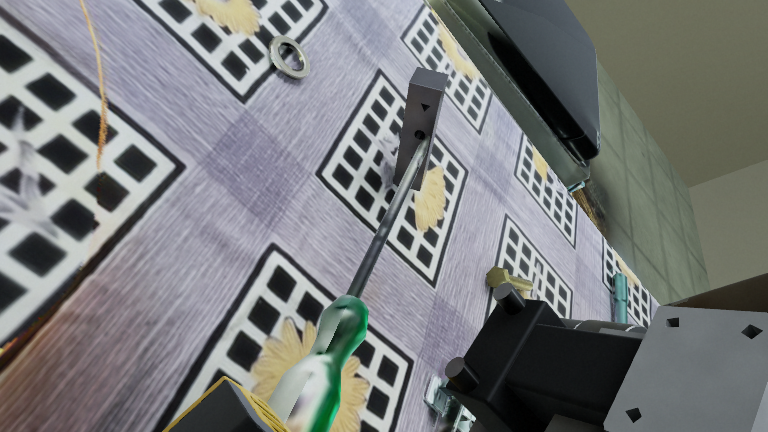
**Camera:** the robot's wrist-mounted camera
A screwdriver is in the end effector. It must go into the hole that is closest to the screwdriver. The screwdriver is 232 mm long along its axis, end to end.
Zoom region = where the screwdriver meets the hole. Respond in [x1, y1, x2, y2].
[380, 90, 480, 190]
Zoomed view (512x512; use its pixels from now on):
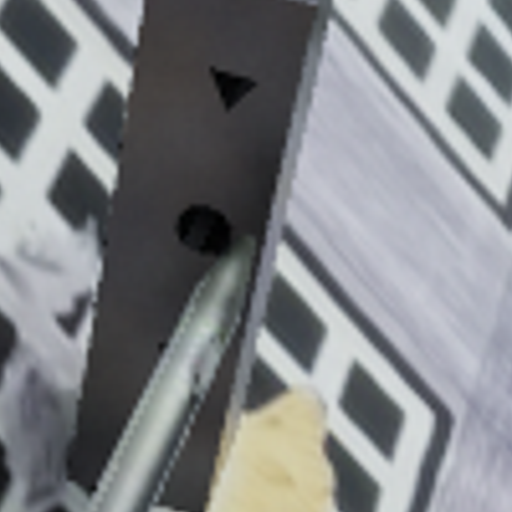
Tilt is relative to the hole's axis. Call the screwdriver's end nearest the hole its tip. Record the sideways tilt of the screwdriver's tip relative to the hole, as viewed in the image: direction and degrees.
Right, 2.6°
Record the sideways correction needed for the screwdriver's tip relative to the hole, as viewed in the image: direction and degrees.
Left, 2.6°
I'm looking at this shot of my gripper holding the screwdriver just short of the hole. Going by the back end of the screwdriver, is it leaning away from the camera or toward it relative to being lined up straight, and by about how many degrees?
Toward the camera, 6.1°
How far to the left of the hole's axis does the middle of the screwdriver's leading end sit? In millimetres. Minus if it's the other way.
-5.4
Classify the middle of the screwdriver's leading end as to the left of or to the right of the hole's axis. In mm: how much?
right, 5.4 mm
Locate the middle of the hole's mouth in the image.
[204, 230]
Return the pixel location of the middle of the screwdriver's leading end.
[246, 242]
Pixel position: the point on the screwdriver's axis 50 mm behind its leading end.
[138, 456]
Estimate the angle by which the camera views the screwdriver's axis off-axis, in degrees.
31.3°
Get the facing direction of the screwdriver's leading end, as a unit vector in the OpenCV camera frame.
[0.30, -0.59, 0.75]
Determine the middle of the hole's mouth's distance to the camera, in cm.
32.0 cm
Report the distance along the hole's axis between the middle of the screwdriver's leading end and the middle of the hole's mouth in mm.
0.7 mm
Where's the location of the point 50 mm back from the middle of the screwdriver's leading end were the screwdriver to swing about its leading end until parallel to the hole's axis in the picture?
[142, 499]
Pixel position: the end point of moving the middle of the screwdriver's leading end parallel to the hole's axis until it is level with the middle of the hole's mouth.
[247, 238]
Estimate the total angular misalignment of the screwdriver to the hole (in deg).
6.6°
